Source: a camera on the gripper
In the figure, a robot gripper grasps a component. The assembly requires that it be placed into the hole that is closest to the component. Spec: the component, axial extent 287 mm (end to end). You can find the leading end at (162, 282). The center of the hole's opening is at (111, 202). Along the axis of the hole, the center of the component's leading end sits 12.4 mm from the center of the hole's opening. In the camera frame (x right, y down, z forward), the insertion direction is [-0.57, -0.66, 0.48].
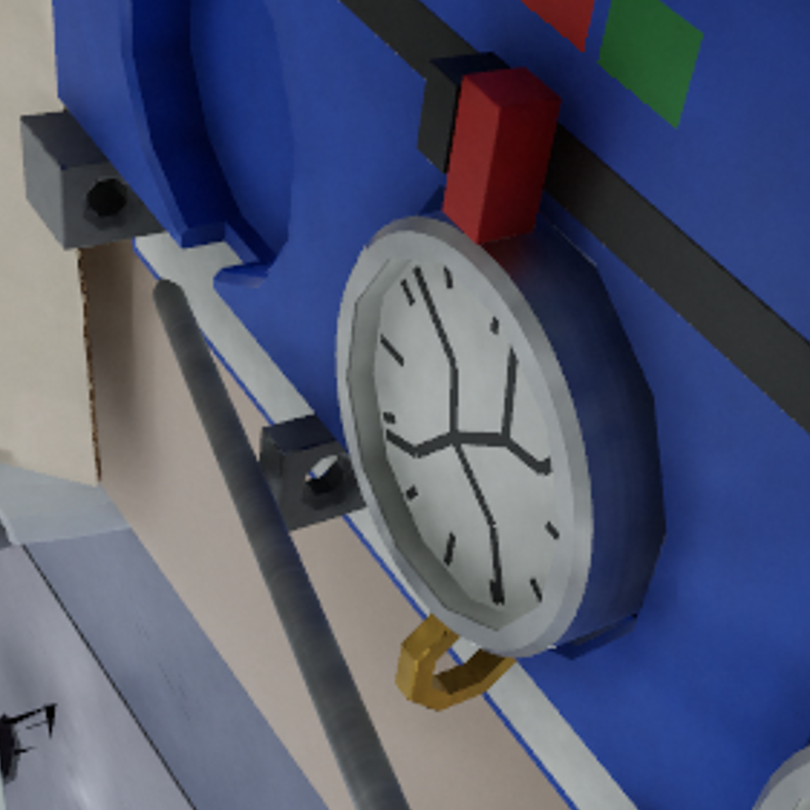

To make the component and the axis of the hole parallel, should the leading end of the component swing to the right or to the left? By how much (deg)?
7 degrees left
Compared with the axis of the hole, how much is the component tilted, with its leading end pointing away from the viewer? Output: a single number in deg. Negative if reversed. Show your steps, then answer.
If it were straight, the component would be seen about 42° from end-on
It's seen about 26° from end-on
Its back end leans 42 - 26 = 16° toward the viewer, so its leading end points away from the viewer
So: 16
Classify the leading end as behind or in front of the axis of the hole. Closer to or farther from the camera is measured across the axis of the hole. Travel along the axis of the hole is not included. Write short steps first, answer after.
Leading end at (162, 282), hole at (111, 202)
Gap along the axis ≈ 12.4 mm
Pushed straight in, it lands at (129, 241)
Its miss has a component of 42.0 px away from the viewer
Scale that way ≈ 5.18 px/mm
Offset = 42.0 / 5.18 = 8.1 mm
So: behind
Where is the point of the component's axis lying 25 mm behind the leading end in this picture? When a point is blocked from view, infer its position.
(193, 356)
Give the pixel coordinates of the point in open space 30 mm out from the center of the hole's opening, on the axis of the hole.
(195, 309)
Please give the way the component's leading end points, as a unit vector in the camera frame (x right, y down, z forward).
[-0.38, -0.59, 0.71]
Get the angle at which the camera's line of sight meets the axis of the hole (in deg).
38
